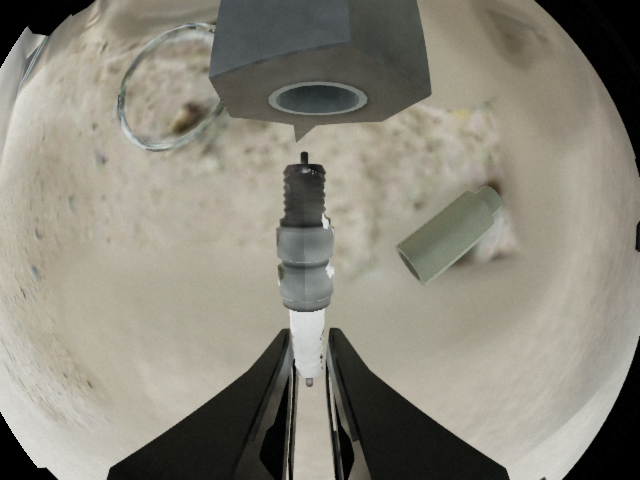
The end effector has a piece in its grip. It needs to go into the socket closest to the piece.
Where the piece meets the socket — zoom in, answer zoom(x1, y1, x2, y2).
zoom(130, 30, 460, 360)
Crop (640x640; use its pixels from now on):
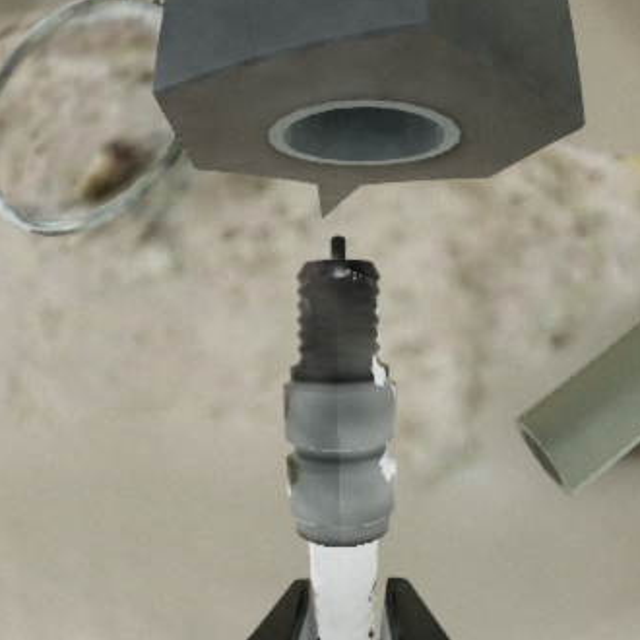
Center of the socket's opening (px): x=364, y=138
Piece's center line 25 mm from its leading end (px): x=339, y=391
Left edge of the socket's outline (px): x=283, y=140
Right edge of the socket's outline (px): x=444, y=140
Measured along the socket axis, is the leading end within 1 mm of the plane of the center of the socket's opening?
No
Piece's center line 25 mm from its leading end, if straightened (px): x=339, y=391
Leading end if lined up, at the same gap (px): x=364, y=221
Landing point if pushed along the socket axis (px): x=337, y=162
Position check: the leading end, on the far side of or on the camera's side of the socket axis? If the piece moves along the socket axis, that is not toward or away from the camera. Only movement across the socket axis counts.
Far side
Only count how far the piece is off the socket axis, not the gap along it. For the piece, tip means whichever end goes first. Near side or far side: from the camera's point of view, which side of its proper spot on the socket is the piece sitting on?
Far side
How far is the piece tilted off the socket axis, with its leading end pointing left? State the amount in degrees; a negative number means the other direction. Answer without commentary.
0
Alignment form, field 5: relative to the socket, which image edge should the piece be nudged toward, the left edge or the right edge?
Right edge
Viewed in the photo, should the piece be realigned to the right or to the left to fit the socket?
Right
